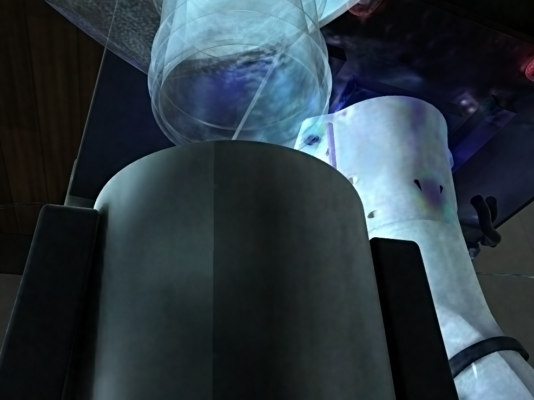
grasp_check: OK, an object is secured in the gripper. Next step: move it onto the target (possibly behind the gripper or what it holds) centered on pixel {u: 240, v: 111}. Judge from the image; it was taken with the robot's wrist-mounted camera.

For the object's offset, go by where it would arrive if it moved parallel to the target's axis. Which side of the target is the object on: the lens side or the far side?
the lens side

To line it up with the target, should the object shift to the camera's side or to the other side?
the other side

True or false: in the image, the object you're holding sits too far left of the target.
True
